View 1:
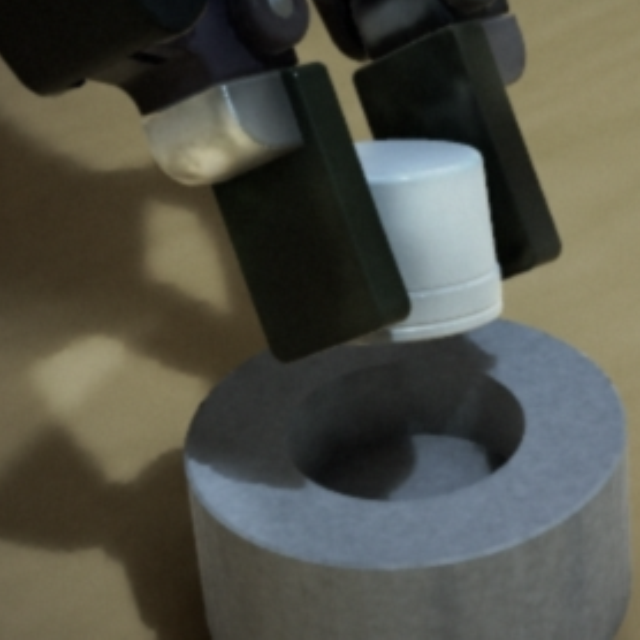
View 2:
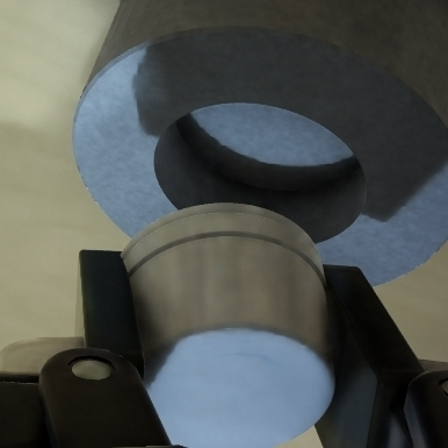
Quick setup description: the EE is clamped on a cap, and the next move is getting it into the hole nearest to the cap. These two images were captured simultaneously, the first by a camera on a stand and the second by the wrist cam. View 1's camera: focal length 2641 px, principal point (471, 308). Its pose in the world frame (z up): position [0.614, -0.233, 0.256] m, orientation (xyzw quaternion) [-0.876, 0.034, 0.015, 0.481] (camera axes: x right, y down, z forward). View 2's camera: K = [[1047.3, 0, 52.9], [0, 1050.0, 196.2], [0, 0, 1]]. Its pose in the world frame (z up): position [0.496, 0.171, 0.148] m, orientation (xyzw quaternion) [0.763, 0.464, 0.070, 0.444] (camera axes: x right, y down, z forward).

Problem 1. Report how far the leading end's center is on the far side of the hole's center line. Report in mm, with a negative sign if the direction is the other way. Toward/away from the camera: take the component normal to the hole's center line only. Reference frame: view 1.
-2.2
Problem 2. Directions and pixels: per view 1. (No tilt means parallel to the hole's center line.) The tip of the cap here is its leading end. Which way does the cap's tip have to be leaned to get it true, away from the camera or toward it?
Away
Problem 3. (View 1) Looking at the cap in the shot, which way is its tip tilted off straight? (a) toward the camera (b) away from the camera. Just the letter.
a
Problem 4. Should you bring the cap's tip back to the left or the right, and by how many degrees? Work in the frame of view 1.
The right, 2°
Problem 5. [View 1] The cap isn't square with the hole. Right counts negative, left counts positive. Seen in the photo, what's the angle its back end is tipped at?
-2°
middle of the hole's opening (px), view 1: (404, 428)
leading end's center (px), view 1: (388, 316)
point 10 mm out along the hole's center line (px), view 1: (399, 372)
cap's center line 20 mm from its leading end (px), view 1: (380, 179)
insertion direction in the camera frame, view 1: [0.06, 0.84, 0.54]
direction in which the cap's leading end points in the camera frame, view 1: [0.05, 0.97, 0.24]
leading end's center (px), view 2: (216, 279)
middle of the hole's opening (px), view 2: (256, 180)
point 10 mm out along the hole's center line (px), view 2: (245, 225)
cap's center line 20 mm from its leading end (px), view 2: (228, 378)
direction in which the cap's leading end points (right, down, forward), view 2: [0.03, -0.66, 0.75]
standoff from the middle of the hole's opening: 21.4 mm
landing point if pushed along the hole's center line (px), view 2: (243, 179)
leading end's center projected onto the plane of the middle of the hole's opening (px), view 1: (399, 437)
